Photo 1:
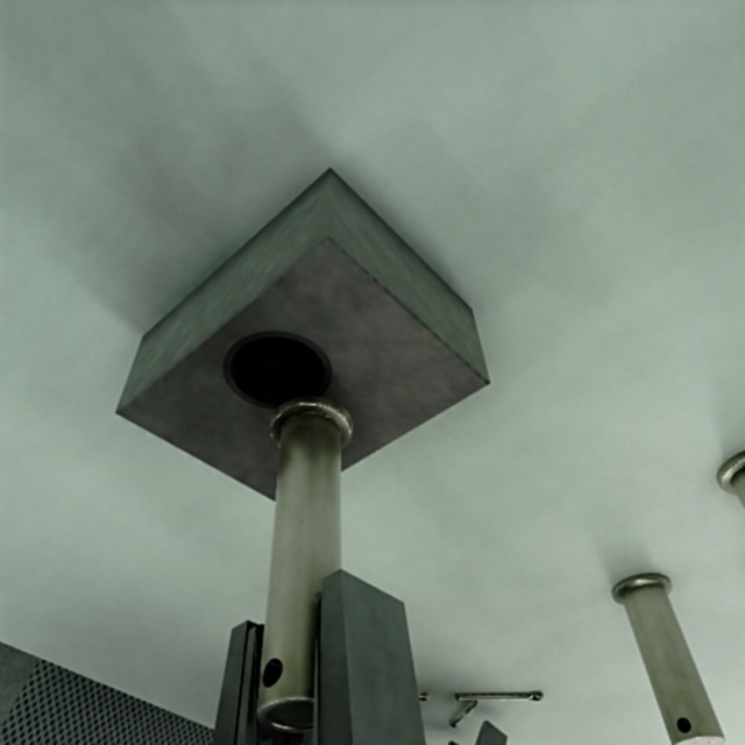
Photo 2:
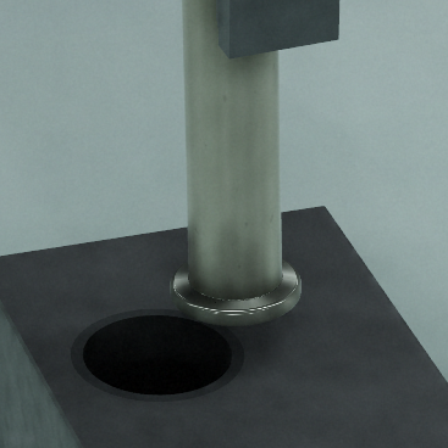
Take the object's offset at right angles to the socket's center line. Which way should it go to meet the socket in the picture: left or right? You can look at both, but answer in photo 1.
Left

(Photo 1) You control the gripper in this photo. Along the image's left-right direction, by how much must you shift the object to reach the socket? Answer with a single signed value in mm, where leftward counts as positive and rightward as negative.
+9 mm

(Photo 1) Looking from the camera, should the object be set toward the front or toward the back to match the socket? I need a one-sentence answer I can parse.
It should be set toward the front.

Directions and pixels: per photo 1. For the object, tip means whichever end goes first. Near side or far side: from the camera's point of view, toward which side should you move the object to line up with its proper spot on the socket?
Near side

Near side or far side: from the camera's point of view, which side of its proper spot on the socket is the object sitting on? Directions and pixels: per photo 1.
Far side

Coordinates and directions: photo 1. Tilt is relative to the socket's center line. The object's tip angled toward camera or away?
away
